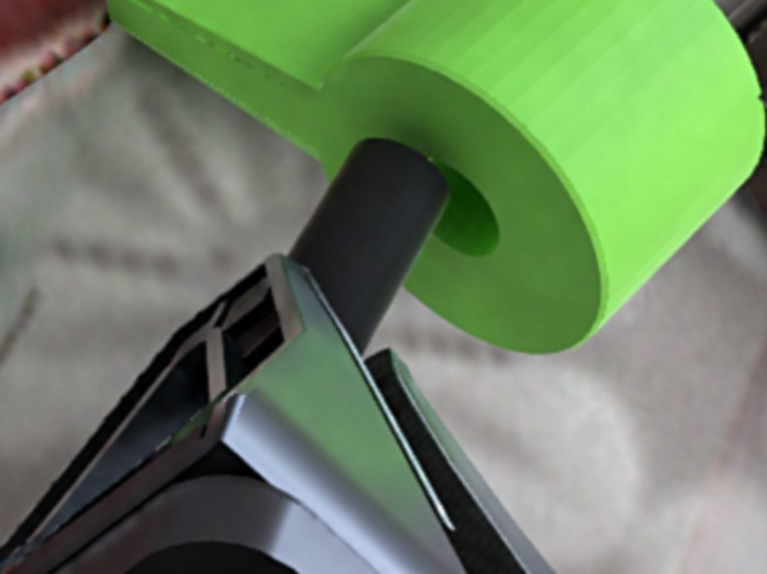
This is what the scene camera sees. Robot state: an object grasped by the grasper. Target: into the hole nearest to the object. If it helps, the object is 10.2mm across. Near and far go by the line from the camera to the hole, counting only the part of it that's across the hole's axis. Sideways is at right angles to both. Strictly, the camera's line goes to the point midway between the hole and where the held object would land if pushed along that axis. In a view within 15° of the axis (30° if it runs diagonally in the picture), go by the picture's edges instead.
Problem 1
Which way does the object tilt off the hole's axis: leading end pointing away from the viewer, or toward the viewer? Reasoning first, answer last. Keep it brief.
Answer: If it were straight, the object would be seen about 59° from end-on
It's seen about 56° from end-on
Its tail end leans 59 - 56 = 3° toward the viewer, so its leading end points away from the viewer
So: Away

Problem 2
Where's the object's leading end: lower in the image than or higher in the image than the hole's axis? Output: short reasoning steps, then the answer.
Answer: Leading end at (399, 176), hole at (451, 208)
Gap along the axis ≈ 2.8 mm
Pushed straight in, it lands at (418, 159)
Its miss has a component of 58.9 px toward the top of the picture
Scale that way ≈ 10.81 px/mm
Offset = 58.9 / 10.81 = 5.4 mm
So: Higher
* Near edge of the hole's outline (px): (476, 186)
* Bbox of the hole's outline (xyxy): [405, 158, 499, 257]
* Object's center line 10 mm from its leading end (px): (352, 255)
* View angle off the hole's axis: 58 degrees
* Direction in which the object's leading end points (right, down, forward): [0.47, -0.68, 0.56]
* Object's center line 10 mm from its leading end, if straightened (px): (329, 238)
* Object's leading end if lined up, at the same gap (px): (433, 225)
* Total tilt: 15 degrees
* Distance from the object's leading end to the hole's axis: 5.6 mm
